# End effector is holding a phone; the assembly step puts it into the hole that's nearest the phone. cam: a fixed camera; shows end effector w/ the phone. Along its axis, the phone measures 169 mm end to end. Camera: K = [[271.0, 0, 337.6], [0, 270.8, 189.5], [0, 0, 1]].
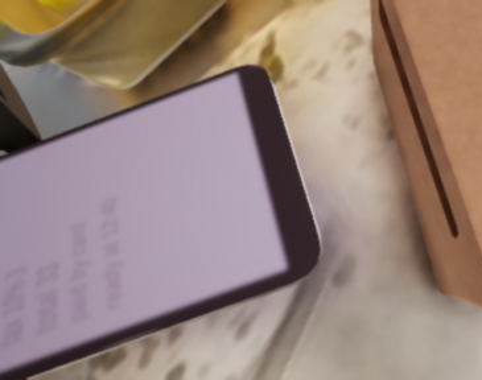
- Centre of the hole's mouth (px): (410, 102)
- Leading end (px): (293, 150)
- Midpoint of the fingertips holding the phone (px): (44, 245)
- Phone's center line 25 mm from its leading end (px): (217, 179)
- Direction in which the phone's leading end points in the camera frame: [0.94, -0.34, -0.02]
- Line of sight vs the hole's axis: 77 degrees
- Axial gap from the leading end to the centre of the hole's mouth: 36 mm
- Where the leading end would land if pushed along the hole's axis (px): (411, 121)
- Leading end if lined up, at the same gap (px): (286, 133)
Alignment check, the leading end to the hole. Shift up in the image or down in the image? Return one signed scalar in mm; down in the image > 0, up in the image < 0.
-5
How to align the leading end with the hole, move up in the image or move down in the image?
Up
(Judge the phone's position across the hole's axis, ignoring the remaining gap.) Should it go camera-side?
Yes.
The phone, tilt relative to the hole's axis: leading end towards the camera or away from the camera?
Away
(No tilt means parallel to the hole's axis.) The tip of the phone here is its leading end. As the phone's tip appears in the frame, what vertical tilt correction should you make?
Tip tilted down
